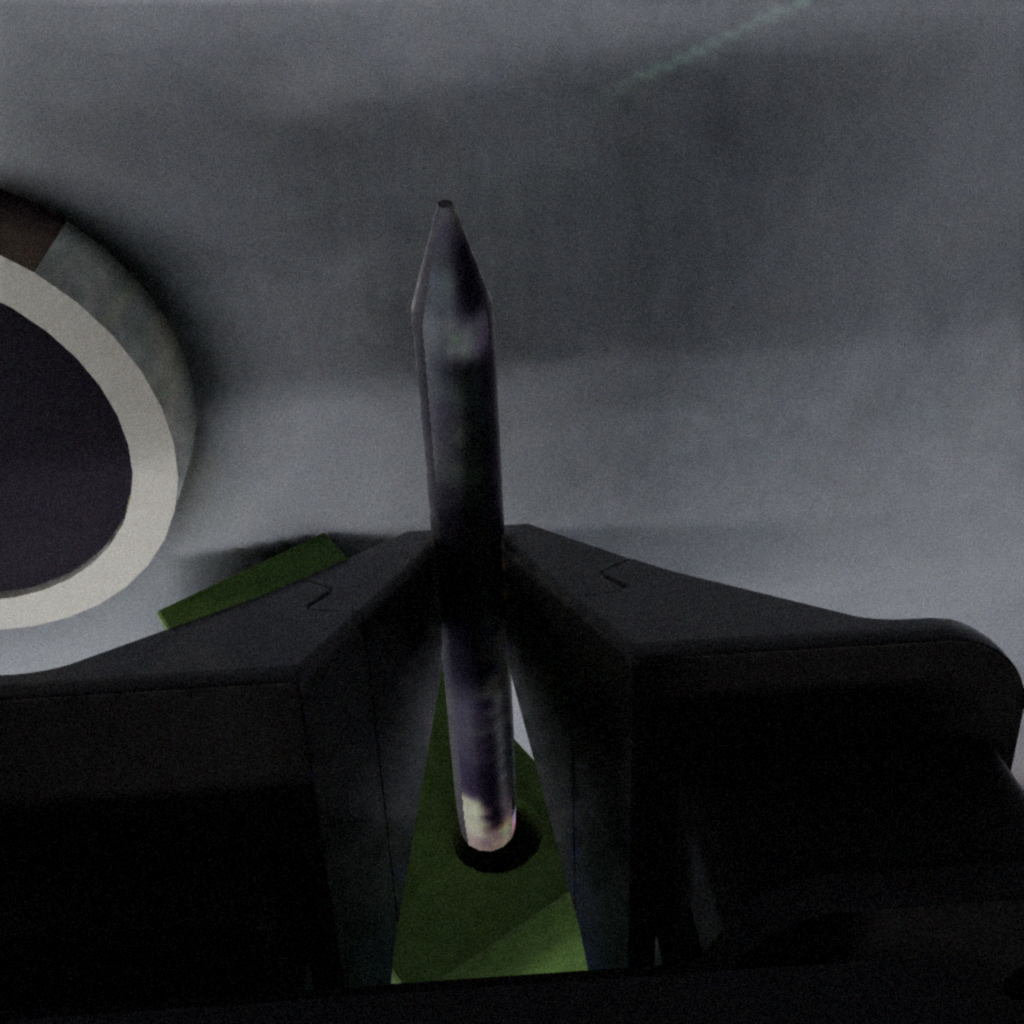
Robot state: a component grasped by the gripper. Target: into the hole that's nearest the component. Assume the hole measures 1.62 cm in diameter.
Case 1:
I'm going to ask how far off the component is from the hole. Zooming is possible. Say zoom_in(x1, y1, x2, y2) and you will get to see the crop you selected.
zoom_in(340, 620, 630, 910)
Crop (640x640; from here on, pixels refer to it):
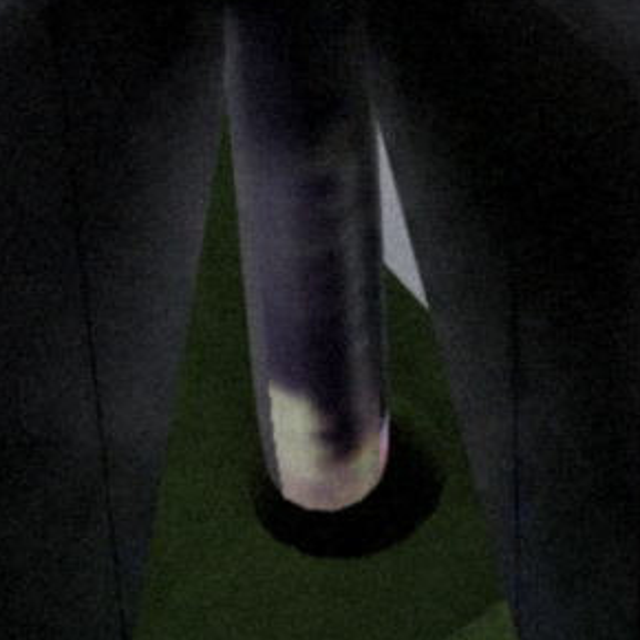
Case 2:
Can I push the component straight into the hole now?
No. Swing the component's tail end 3 deg to the left and 7 deg away from the viewer, pivoting on its leading end. Then slide it straight in.
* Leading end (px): (326, 463)
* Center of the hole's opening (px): (347, 470)
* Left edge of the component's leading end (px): (266, 473)
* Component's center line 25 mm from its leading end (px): (314, 287)
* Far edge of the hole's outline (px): (332, 388)
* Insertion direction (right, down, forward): [0.10, 0.78, 0.62]
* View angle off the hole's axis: 36 deg
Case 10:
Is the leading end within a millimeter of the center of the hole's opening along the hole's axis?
Yes
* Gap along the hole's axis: 0.6 mm
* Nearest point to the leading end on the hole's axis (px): (346, 465)
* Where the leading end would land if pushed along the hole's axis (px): (327, 467)
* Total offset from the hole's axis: 1.6 mm
